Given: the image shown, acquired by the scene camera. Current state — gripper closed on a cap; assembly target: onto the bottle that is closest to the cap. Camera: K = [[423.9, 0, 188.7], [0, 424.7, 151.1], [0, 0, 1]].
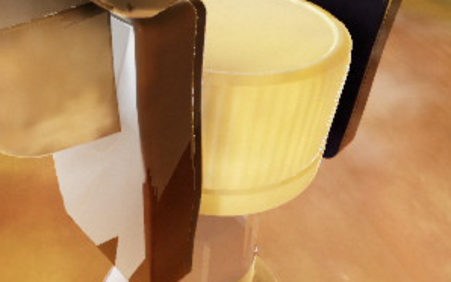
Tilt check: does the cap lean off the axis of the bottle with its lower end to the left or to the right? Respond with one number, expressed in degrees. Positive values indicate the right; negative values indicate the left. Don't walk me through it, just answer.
0
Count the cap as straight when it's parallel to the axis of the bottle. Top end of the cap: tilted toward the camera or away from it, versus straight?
Away
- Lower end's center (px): x=215, y=139
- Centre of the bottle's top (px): x=189, y=185
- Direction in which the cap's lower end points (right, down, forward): [-0.02, 0.77, 0.63]
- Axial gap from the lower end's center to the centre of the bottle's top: 10.6 mm
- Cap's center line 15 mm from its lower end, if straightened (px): x=222, y=57
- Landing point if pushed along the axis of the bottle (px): x=212, y=185
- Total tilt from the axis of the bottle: 2°
